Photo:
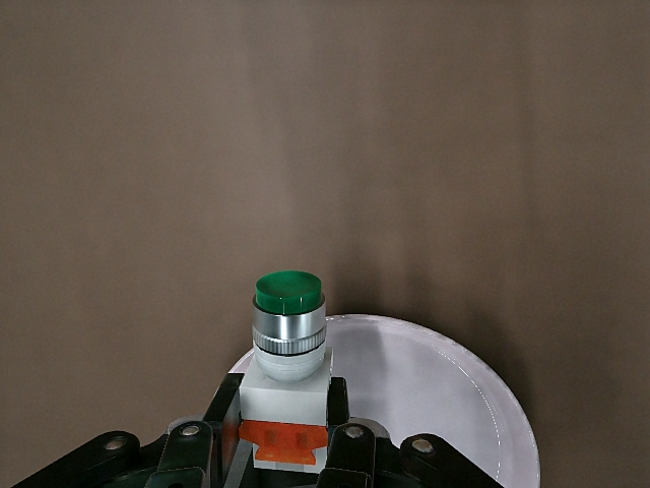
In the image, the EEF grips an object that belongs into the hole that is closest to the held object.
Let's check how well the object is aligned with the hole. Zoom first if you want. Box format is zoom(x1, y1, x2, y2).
zoom(120, 118, 490, 488)
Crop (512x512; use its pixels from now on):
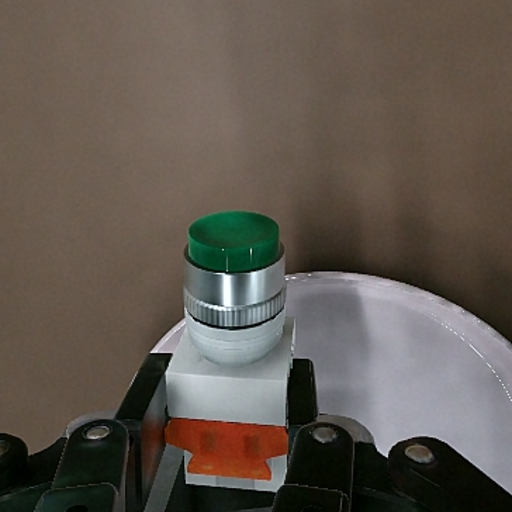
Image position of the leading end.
(238, 474)
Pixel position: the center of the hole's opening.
(225, 477)
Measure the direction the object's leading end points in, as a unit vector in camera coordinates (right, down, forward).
[-0.01, 0.94, 0.33]
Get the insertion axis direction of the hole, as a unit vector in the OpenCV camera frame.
[0.16, 0.97, 0.17]
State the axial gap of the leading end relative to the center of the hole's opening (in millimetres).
11.0 mm
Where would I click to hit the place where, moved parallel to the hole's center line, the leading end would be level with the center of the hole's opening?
(244, 505)
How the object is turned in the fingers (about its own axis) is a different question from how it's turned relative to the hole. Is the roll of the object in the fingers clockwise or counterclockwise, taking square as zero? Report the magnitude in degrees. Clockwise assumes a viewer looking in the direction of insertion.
Clockwise, 6 degrees
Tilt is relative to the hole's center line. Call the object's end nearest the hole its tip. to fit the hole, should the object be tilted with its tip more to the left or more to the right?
right
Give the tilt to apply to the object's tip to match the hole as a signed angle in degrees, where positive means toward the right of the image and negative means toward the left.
+7°
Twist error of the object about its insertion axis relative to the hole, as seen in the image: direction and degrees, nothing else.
clockwise 3°
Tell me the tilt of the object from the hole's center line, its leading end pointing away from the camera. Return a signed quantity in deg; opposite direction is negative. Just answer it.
+11
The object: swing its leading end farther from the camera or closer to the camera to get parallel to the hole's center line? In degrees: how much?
Closer, 11 degrees
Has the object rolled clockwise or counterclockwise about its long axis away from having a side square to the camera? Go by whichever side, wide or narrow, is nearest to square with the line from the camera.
Clockwise
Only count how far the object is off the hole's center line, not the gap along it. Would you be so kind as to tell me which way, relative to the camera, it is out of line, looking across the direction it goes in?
Toward the camera
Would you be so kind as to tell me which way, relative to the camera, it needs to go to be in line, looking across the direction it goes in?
Away from the camera
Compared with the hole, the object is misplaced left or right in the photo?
Right
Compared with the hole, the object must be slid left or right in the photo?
Left
